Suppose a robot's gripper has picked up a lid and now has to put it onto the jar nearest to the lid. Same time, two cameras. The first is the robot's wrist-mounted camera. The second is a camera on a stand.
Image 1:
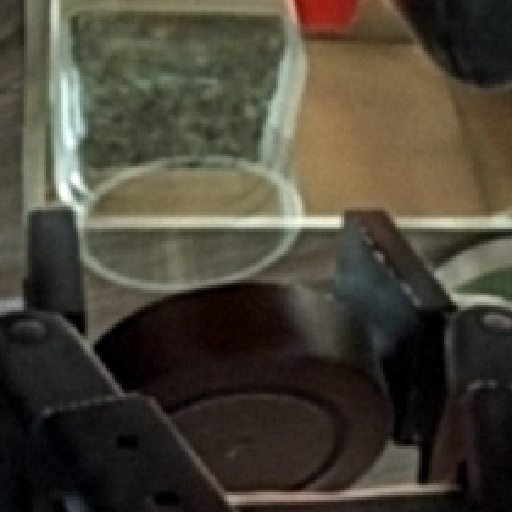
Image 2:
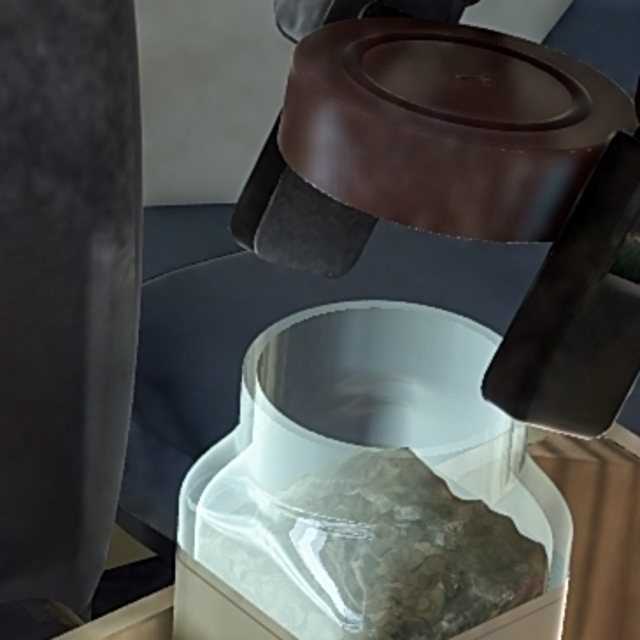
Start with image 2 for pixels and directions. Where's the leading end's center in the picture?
(446, 169)
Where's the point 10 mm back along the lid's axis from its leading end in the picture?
(463, 97)
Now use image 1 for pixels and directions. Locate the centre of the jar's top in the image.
(187, 228)
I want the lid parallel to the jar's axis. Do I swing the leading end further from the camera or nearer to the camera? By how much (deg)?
10° nearer
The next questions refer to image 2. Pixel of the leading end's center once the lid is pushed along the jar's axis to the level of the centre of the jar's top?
(427, 371)
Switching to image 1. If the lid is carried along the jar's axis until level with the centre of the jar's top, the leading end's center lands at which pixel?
(206, 210)
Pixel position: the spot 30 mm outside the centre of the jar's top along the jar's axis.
(205, 393)
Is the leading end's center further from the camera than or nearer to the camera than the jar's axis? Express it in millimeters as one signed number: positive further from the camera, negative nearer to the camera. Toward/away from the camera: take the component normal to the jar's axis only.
-4.5
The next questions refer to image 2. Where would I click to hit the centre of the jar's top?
(387, 376)
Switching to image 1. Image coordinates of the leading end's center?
(227, 382)
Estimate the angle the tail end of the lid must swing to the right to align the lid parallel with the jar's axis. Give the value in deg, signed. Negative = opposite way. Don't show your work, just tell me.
-2
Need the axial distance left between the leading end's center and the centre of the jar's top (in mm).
30.8
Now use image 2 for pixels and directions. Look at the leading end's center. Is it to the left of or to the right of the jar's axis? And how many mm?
5.3 mm right
